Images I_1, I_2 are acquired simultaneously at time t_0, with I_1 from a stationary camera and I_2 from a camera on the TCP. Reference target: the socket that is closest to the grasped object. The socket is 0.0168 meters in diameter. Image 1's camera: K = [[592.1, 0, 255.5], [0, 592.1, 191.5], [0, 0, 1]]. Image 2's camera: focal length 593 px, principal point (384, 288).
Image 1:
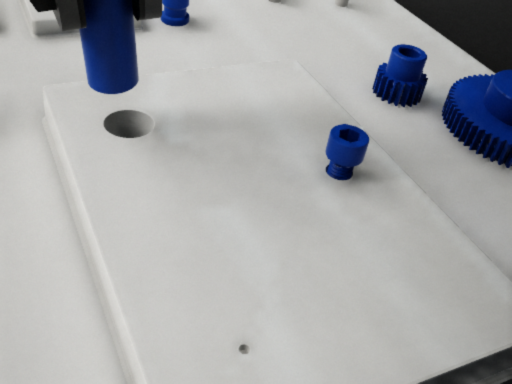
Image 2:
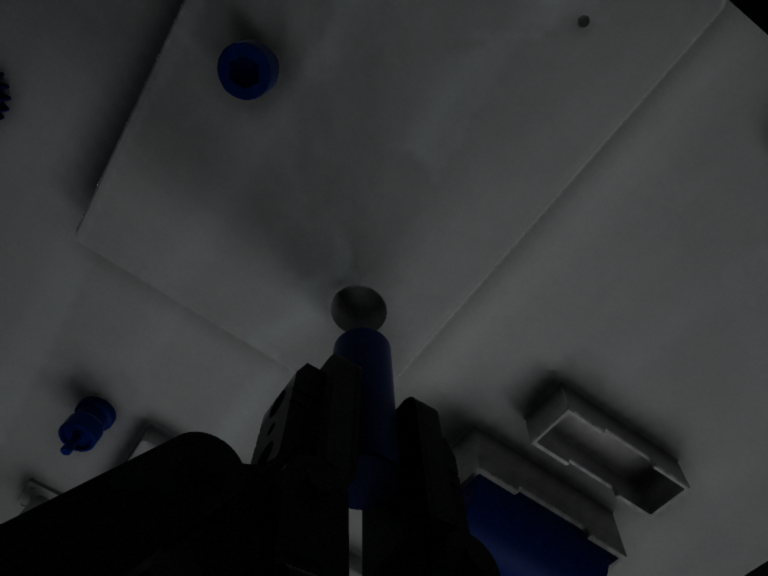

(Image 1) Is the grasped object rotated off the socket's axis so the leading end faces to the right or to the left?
right
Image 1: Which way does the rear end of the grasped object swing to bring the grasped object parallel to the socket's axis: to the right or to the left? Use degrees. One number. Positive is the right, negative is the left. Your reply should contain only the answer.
4
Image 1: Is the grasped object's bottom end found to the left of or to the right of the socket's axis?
left
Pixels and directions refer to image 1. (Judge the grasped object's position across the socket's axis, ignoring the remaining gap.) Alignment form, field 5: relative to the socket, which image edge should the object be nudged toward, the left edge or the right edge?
Right edge
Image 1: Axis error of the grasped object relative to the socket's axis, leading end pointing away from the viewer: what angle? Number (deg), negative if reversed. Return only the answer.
5
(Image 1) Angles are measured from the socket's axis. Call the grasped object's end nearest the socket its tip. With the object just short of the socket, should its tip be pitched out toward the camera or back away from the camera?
Out toward the camera
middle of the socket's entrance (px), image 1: (129, 123)
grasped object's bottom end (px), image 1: (113, 80)
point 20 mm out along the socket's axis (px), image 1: (128, 71)
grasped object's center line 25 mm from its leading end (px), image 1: (104, 8)
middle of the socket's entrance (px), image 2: (358, 310)
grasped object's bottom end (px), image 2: (362, 351)
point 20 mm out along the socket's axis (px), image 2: (349, 346)
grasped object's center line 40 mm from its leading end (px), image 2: (361, 451)
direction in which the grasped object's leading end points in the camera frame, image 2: [-0.03, -0.45, 0.89]
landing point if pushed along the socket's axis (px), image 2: (368, 322)
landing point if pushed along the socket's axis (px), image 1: (114, 122)
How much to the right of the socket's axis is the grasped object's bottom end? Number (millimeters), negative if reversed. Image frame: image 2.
3.7
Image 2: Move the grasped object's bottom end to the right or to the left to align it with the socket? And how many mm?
left, 3.7 mm
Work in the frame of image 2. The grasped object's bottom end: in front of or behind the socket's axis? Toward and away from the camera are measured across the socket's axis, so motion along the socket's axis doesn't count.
behind
